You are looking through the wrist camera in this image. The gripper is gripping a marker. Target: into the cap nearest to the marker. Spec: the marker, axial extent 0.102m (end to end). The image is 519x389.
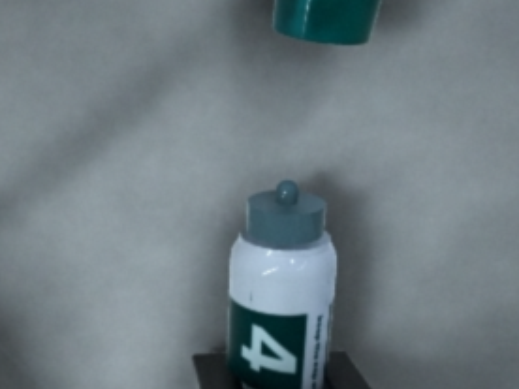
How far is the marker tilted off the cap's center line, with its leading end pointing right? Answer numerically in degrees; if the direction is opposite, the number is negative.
-7
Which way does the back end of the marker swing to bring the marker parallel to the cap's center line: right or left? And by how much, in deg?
7 degrees left
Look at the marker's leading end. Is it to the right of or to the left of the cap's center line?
left
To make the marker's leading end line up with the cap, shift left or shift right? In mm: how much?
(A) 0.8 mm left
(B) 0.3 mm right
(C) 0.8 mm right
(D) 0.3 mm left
C
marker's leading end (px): (287, 179)
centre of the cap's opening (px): (320, 34)
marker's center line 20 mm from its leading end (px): (280, 293)
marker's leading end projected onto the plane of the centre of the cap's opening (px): (314, 35)
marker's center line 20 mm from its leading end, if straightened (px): (267, 290)
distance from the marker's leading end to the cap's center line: 1.8 mm
